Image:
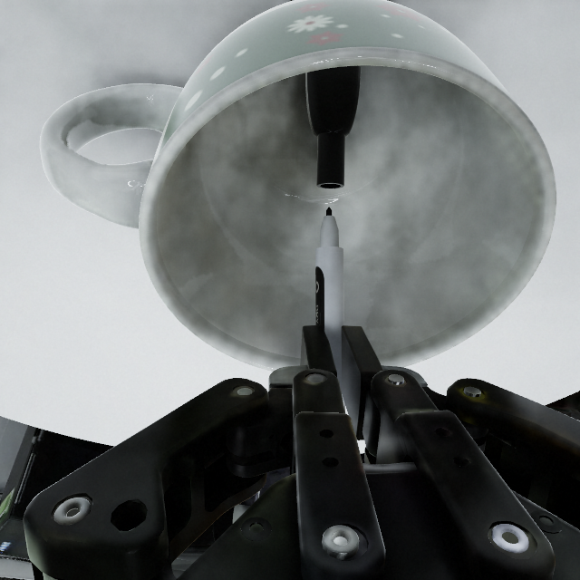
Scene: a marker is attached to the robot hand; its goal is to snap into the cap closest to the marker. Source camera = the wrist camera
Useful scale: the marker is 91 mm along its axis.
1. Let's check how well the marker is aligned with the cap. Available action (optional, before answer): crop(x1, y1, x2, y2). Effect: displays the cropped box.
crop(280, 170, 410, 300)
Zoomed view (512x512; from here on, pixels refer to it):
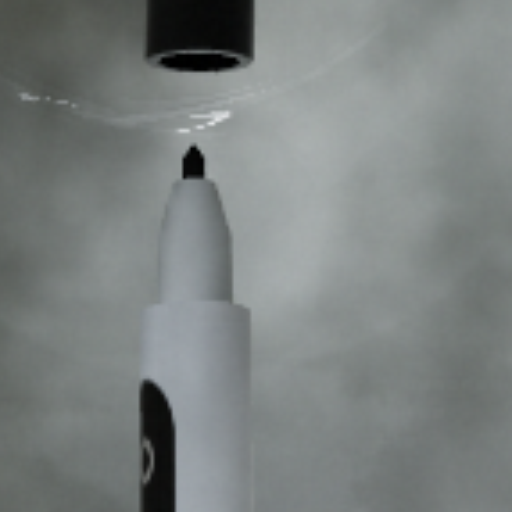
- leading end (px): [193, 141]
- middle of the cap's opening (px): [199, 62]
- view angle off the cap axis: 77°
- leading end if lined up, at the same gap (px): [197, 145]
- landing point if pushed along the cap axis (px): [195, 58]
